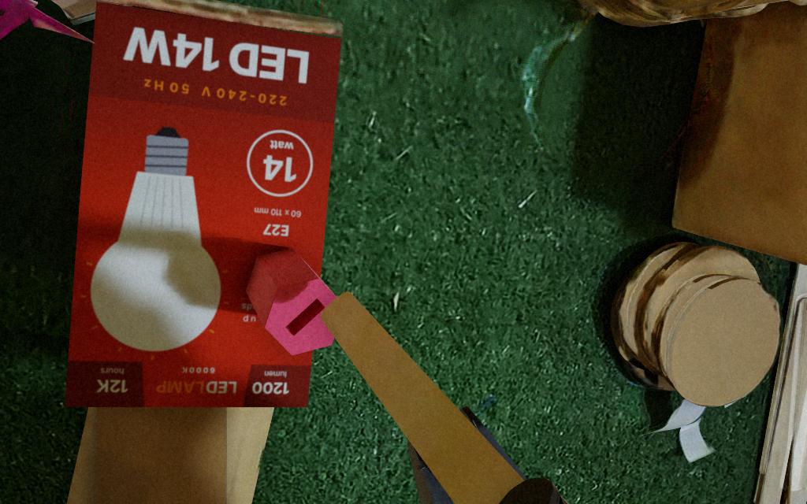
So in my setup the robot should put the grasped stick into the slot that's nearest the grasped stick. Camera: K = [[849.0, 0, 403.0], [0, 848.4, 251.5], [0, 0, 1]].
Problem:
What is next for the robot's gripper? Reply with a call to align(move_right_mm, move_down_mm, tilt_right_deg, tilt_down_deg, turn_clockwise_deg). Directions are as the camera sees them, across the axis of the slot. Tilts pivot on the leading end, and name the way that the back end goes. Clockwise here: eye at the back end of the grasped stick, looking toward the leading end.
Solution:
align(-5.6, 6.3, -1, -1, -1)
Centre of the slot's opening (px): (305, 317)
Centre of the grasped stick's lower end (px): (334, 304)
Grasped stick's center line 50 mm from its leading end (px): (391, 373)
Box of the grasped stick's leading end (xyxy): [319, 290, 349, 318]
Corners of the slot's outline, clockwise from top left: (285, 327), (317, 298), (325, 307), (293, 336)
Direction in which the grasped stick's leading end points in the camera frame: [-0.30, -0.22, 0.93]
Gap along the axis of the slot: 11 mm
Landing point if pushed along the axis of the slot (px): (325, 293)
